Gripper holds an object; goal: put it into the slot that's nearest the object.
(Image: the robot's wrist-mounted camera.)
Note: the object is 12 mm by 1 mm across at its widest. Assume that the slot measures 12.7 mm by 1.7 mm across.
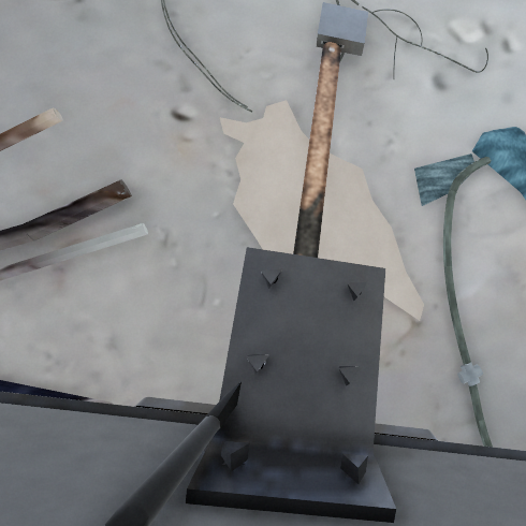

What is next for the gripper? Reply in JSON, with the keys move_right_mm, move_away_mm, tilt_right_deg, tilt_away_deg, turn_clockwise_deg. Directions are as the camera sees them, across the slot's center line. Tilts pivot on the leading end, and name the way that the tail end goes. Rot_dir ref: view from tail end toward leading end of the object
{"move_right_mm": 0.0, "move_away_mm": 1.7, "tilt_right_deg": -1, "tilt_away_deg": 7, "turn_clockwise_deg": -2}
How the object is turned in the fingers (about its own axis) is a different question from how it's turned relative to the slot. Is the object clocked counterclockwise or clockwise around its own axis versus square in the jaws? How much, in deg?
2° clockwise
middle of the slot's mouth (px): [332, 44]
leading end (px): [332, 43]
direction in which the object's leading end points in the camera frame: [0.08, -0.90, 0.43]
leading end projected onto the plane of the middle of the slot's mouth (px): [332, 41]
